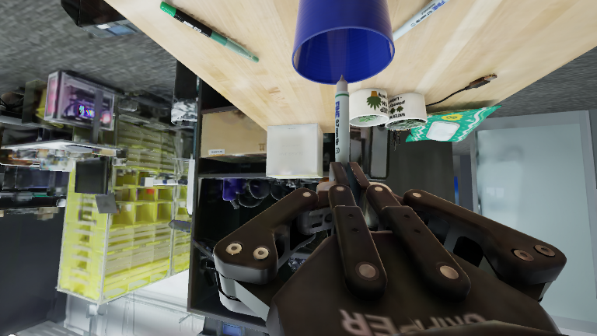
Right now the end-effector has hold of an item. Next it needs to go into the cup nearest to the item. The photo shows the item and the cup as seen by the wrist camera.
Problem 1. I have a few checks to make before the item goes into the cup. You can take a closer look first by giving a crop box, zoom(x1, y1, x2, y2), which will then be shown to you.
zoom(220, 0, 420, 200)
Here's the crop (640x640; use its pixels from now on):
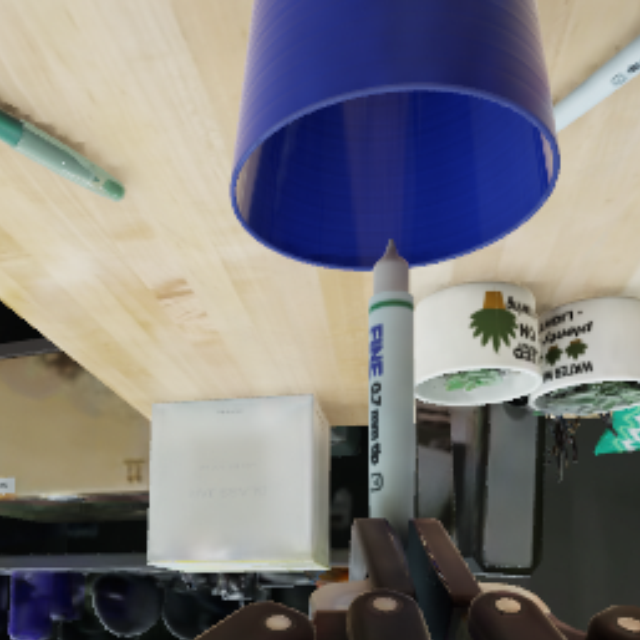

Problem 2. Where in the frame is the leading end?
(391, 239)

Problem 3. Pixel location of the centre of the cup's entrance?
(388, 198)

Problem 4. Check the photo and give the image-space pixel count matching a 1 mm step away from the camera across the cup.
2.2

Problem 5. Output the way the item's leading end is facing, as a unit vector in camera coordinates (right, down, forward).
[0.02, -0.99, 0.10]

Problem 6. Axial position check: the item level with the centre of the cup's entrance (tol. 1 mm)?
no

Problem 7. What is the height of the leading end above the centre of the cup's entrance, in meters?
0.0172 m

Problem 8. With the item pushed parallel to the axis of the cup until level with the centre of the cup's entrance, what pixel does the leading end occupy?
(390, 171)

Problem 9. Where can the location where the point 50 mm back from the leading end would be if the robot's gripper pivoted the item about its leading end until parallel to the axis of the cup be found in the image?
(392, 445)

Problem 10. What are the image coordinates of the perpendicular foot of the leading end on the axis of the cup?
(388, 262)

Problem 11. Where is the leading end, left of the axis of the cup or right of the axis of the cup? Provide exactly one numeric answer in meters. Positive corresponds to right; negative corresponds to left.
0.0006

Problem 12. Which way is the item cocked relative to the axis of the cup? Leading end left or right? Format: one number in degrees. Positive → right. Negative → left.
0.2

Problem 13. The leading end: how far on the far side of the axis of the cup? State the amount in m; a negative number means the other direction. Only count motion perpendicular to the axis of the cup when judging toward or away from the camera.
-0.0116

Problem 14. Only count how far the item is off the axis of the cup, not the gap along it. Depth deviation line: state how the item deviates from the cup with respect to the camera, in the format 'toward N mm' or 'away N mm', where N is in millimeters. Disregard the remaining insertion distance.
toward 11.6 mm

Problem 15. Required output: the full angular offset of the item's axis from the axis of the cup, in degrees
0.2°
